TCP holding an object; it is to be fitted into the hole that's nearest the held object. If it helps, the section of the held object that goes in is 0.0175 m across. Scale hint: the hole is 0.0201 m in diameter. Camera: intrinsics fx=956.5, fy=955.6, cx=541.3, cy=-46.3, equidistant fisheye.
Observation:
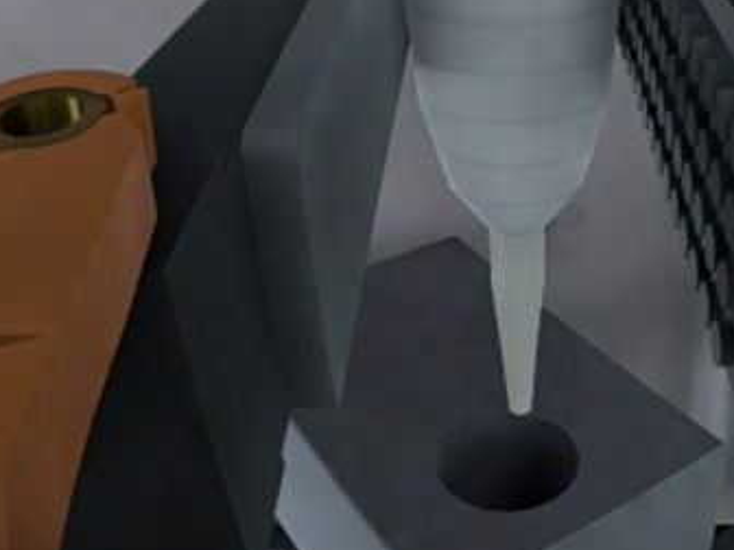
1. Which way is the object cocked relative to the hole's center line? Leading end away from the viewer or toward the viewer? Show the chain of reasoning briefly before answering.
If it were straight, the object would be seen about 47° from end-on
It's seen about 53° from end-on
Its rear end leans 53 - 47 = 6° away from the viewer, so its leading end points toward the viewer
Final answer: toward

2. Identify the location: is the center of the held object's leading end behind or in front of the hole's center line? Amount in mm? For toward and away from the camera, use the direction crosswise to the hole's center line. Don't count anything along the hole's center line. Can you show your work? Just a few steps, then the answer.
Leading end at [520, 408], hole at [507, 459]
Gap along the axis ≈ 10.3 mm
Pushed straight in, it lands at [521, 460]
Its miss has a component of 0.6 px toward the viewer
Scale that way ≈ 4.96 px/mm
Offset = 0.6 / 4.96 = 0.1 mm
Final answer: in front, 0.1 mm

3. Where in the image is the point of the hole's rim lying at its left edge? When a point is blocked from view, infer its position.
[434, 459]

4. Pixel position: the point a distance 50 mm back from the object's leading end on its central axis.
[514, 49]

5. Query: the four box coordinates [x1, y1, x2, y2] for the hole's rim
[435, 413, 579, 511]

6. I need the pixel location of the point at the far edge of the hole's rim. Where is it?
[506, 412]

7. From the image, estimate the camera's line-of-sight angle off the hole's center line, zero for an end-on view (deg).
44°

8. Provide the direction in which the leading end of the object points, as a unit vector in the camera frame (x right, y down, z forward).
[0.01, 0.99, 0.17]
